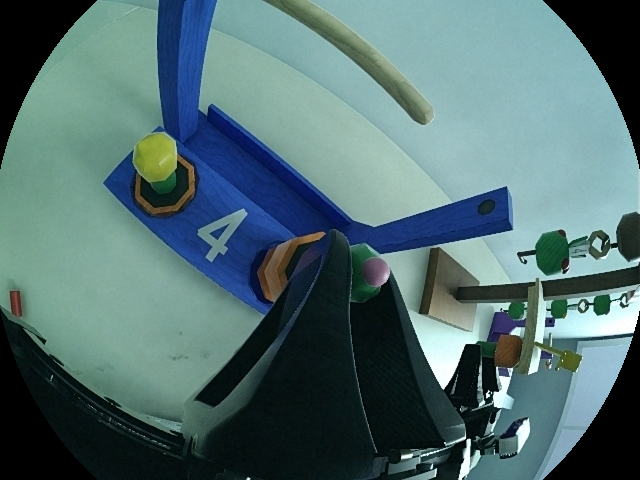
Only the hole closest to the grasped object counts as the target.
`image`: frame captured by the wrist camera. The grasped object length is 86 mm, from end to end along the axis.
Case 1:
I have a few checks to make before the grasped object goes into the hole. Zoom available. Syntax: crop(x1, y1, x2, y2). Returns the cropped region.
crop(230, 180, 440, 390)
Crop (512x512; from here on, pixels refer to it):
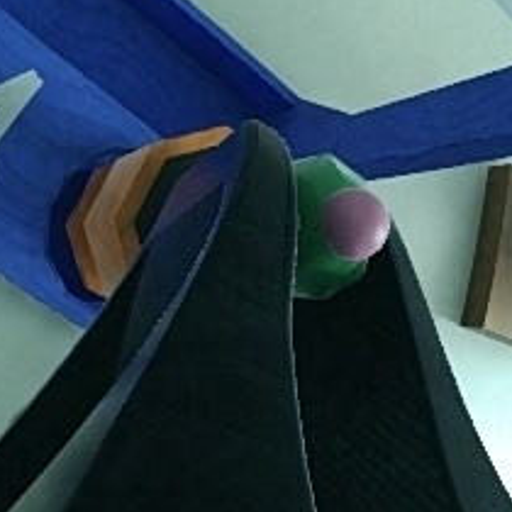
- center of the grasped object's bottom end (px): (144, 234)
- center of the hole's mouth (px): (130, 235)
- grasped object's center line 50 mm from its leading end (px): (239, 230)
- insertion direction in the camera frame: [-0.47, 0.16, 0.87]
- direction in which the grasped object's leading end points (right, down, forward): [-0.47, 0.16, 0.87]
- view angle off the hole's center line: 19 deg
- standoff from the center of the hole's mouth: 3.2 mm
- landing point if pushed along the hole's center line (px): (140, 234)
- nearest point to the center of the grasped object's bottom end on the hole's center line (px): (134, 235)
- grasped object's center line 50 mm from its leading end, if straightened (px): (240, 229)

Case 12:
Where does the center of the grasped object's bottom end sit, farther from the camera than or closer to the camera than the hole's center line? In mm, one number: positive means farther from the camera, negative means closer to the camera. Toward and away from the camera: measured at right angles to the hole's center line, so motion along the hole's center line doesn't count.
2.9

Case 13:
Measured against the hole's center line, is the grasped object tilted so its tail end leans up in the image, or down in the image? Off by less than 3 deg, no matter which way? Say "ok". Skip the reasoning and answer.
ok

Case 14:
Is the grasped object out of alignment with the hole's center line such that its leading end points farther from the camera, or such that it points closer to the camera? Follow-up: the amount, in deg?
0 deg
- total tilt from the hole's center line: 0 deg
